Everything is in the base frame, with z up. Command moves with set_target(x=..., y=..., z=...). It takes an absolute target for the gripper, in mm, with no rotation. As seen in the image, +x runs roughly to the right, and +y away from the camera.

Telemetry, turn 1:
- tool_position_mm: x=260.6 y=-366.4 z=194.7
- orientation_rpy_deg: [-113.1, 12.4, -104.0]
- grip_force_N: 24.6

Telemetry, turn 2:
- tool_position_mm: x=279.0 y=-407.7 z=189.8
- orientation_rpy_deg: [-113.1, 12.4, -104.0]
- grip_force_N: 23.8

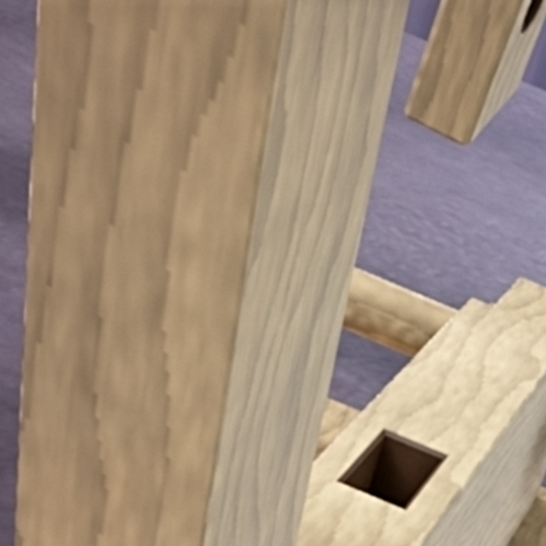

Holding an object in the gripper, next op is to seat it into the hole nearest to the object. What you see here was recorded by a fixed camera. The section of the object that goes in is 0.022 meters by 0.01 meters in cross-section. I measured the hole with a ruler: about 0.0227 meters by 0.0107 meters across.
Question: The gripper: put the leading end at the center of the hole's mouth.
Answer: set_target(x=286.0, y=-400.9, z=128.9)

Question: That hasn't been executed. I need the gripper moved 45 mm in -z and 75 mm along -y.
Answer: set_target(x=279.0, y=-482.7, z=144.8)

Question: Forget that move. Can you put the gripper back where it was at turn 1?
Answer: set_target(x=260.6, y=-366.4, z=194.7)
